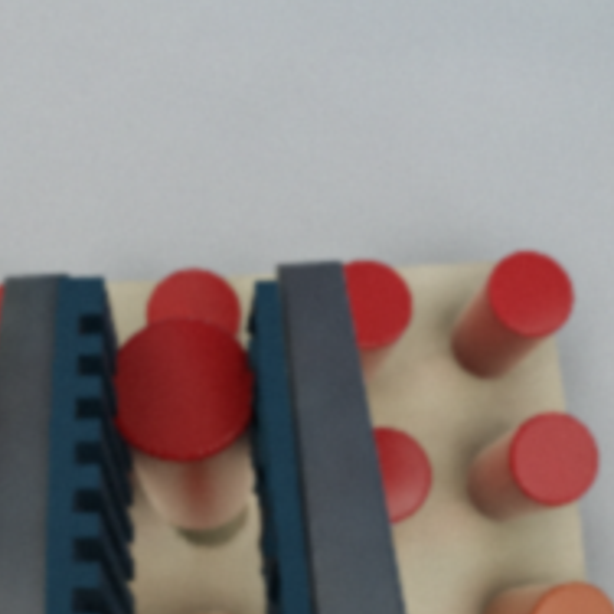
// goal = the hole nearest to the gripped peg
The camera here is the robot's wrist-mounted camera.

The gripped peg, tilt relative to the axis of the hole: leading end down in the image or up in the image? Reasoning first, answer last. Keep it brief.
Leading end at (199,478)
30 mm back along its center line: (187,416)
If it were straight, that would be at (187,440)
The difference has a component of 23.9 px up in the image
At about 9.48 px/mm, that's 23.9 / 9.48 = 2.5 mm
Its top leans asin(2.5 / 30) = 5° that way, so its leading end points down in the image
=> down

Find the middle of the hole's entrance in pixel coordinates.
(206,506)

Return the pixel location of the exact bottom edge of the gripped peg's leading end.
(198,531)

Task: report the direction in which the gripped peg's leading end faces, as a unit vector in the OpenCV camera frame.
[-0.05, 0.47, 0.88]

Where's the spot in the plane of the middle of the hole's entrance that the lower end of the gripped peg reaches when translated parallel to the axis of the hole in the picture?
(208,506)
